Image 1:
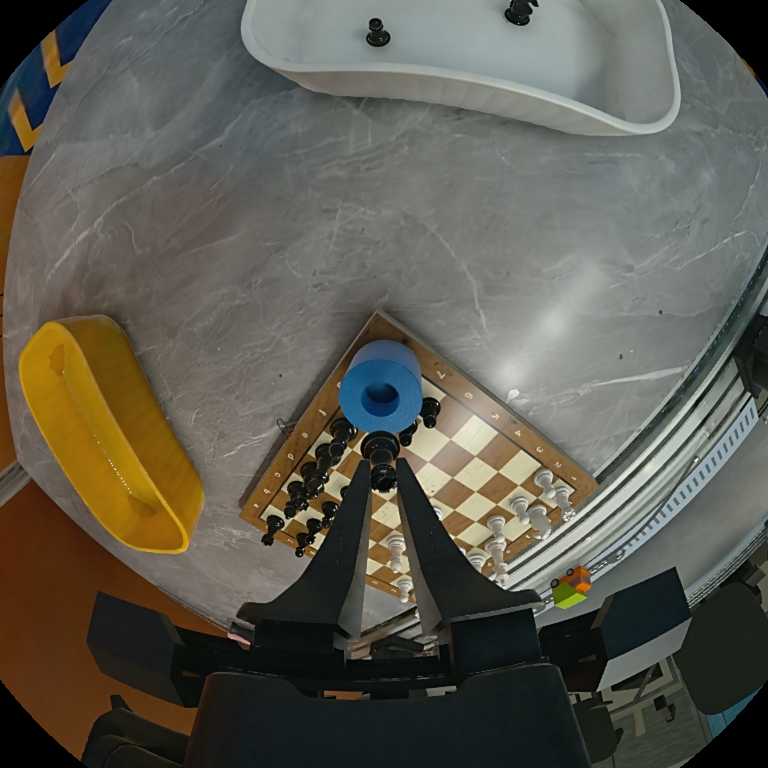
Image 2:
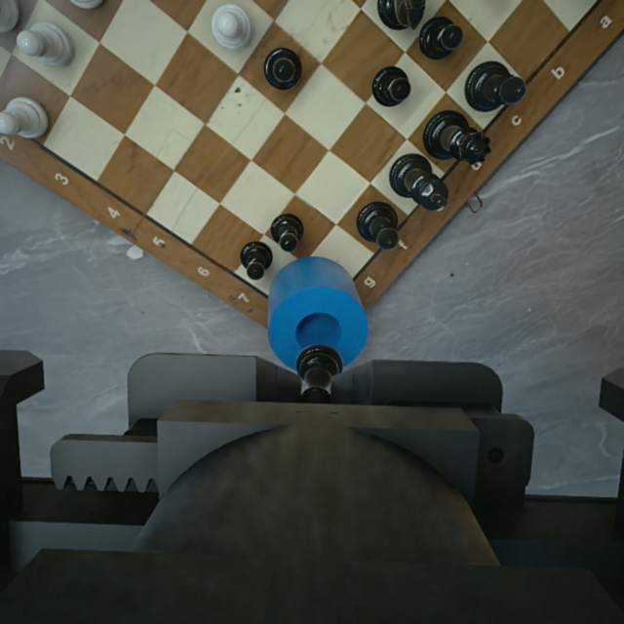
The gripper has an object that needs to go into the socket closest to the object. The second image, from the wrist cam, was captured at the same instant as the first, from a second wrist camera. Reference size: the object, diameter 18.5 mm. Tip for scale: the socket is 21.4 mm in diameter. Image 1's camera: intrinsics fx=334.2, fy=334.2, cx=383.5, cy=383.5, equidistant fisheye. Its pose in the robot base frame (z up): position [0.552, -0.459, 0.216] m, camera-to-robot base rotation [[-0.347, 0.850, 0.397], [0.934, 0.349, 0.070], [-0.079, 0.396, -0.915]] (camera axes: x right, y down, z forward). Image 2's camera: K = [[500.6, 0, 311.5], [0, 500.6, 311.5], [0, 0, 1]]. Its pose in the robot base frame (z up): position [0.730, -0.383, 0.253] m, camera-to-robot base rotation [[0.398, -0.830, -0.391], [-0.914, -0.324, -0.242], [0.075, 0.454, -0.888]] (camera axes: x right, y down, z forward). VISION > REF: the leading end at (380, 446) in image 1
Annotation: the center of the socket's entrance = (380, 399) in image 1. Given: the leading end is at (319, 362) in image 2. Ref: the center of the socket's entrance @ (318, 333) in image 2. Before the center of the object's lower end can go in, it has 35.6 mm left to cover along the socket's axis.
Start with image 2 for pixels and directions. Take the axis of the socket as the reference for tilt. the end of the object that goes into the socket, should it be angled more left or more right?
left

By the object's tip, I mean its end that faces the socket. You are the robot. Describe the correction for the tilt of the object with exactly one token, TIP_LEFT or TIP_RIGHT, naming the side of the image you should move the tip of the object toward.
TIP_LEFT

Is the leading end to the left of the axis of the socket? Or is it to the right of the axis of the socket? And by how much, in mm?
1.7 mm left

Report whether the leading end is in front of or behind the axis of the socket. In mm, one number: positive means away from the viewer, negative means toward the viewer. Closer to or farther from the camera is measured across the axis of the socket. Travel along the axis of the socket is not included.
-7.1

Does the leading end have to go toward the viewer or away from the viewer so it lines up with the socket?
Away
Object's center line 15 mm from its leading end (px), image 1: (382, 464)
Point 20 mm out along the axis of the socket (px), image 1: (376, 417)
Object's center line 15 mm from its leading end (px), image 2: (317, 386)
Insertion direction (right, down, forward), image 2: [-0.07, -0.45, 0.89]
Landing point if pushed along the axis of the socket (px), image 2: (312, 320)
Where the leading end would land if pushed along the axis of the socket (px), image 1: (385, 410)

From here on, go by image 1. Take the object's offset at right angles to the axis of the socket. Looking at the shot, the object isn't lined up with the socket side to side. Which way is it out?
Right

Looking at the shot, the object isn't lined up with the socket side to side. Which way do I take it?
Left
